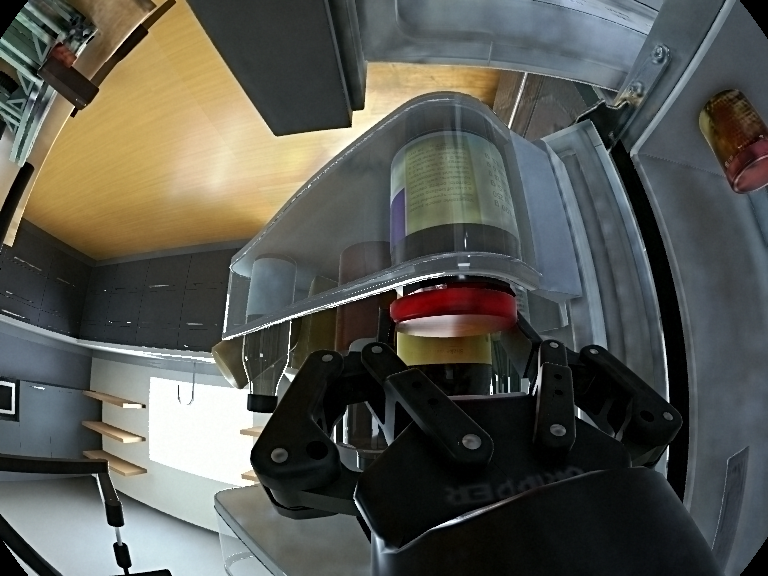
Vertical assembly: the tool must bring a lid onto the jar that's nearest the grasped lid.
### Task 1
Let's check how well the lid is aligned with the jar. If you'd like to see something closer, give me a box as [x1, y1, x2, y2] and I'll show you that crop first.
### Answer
[330, 190, 550, 410]
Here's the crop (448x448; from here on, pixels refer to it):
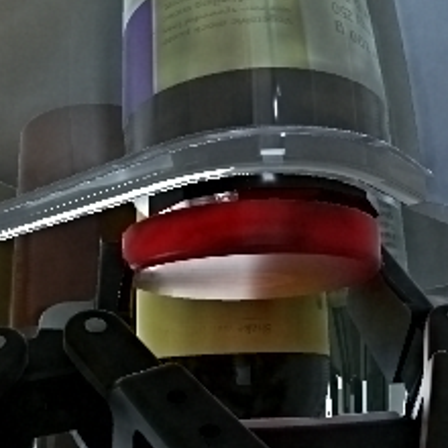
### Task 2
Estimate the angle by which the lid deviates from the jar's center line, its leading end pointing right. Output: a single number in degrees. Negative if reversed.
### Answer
1.1
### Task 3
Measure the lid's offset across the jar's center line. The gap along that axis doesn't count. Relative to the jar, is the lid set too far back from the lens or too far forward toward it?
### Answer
Too far back from the lens, 3 mm.
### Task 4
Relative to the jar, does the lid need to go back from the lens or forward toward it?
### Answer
Forward toward the lens, 3 mm.
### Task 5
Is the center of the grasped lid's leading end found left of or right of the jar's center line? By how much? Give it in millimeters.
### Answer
left, 3 mm
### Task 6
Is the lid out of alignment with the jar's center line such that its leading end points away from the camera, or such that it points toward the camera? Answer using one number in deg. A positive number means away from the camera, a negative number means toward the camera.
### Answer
0.0
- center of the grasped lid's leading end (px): (251, 237)
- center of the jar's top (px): (262, 226)
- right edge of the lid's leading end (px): (377, 230)
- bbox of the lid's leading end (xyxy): [122, 198, 378, 264]
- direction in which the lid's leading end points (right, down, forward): [0.02, -0.95, 0.30]
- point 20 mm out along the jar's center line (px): (267, 308)
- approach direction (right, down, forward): [0.00, -0.95, 0.31]
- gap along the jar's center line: 2 mm
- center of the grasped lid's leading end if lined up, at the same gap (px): (263, 233)
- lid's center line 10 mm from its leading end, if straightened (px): (253, 277)
